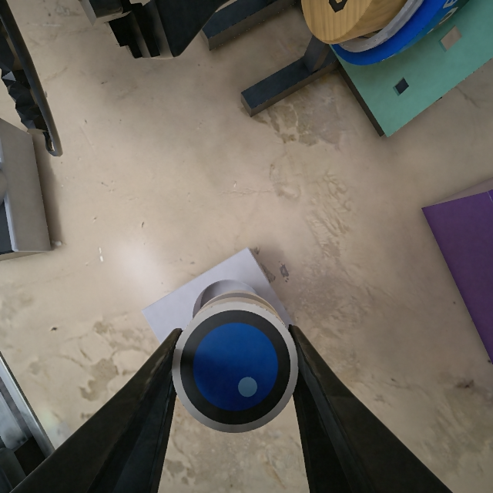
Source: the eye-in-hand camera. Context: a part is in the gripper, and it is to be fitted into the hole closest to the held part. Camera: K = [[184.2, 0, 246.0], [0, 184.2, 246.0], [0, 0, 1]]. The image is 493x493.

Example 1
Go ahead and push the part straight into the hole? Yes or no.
No. Shift the part 8.2 mm to the left and 3.8 mm away from the viewer. Then push it straight in.
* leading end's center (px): [238, 326]
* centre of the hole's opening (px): [228, 315]
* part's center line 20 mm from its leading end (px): [237, 339]
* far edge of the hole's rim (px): [222, 351]
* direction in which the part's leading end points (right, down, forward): [-0.02, 0.07, 1.00]
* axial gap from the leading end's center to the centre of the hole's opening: 28.6 mm
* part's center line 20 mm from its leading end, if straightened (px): [237, 340]
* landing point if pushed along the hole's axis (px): [239, 312]
